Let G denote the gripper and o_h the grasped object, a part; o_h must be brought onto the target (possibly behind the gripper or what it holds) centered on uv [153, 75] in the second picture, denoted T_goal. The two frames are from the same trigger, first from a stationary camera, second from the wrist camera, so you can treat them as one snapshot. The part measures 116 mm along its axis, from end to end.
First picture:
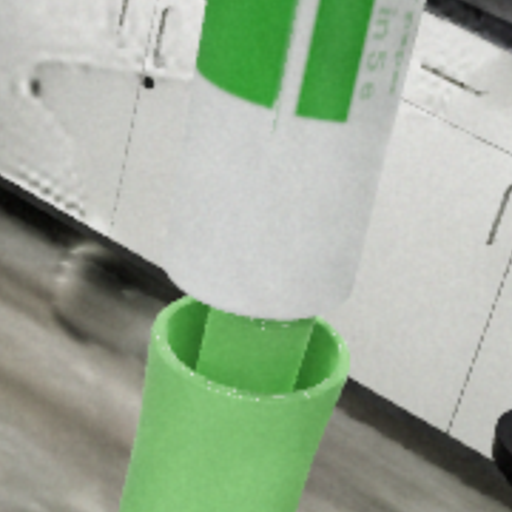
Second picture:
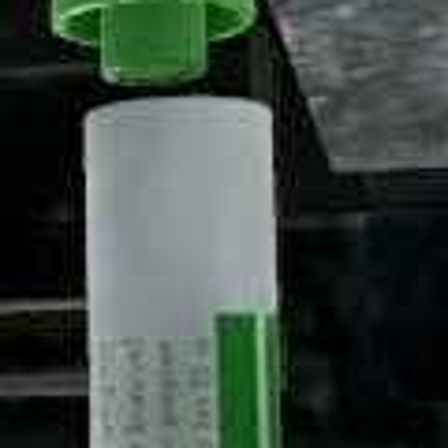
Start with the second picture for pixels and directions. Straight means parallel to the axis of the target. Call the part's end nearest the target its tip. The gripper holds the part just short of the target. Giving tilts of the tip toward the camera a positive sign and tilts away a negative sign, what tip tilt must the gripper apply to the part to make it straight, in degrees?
-4°
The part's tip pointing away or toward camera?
toward
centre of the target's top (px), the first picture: (267, 299)
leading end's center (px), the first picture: (259, 276)
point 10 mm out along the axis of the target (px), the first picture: (292, 209)
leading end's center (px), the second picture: (177, 109)
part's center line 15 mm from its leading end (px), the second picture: (181, 273)
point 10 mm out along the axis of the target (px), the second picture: (156, 183)
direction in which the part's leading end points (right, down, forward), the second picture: [-0.02, -1.00, 0.03]
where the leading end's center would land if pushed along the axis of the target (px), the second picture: (176, 74)
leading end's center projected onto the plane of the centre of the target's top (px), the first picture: (251, 305)
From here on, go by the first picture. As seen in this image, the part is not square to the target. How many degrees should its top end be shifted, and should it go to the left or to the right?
3 degrees, to the right
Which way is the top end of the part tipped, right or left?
It's tipped left.
